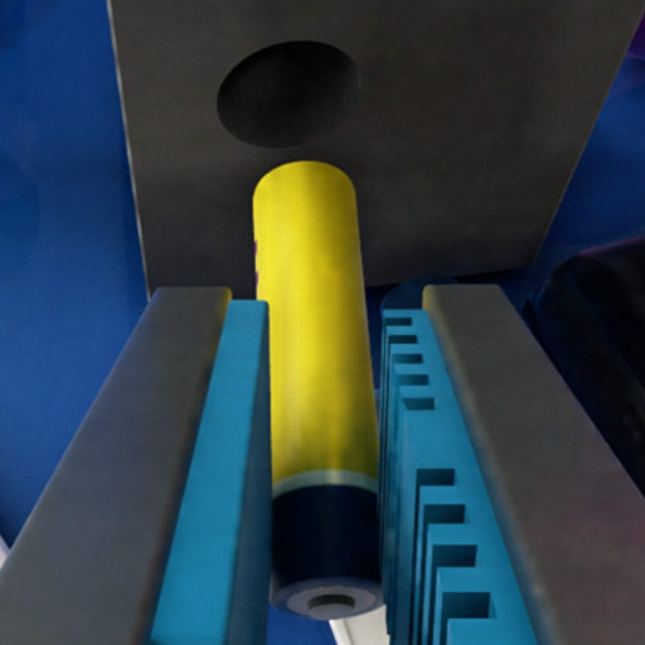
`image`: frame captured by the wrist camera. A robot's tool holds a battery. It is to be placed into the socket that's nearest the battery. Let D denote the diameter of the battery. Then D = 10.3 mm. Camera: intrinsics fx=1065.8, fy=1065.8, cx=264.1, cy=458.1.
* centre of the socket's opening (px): (289, 97)
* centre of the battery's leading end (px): (303, 194)
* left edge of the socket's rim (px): (217, 115)
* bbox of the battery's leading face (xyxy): [253, 157, 354, 227]
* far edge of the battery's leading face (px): (310, 226)
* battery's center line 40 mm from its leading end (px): (328, 563)
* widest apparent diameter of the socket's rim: 148 px
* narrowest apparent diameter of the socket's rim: 103 px
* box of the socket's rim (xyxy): [216, 40, 361, 148]
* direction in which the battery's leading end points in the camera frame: [-0.03, -0.89, 0.46]
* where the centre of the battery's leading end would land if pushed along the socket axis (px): (289, 125)
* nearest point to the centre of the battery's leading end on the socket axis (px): (304, 167)
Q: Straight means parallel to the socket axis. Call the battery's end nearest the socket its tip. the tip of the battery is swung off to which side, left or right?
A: right
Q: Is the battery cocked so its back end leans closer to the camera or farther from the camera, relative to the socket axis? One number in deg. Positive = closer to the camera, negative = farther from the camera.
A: 4
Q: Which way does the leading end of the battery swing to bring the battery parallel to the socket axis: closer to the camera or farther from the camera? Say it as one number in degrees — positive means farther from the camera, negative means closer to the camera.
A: -4
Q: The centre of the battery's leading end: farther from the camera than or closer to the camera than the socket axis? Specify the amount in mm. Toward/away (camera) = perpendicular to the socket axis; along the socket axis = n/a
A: farther, 4 mm
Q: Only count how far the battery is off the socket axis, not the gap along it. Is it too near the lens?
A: No
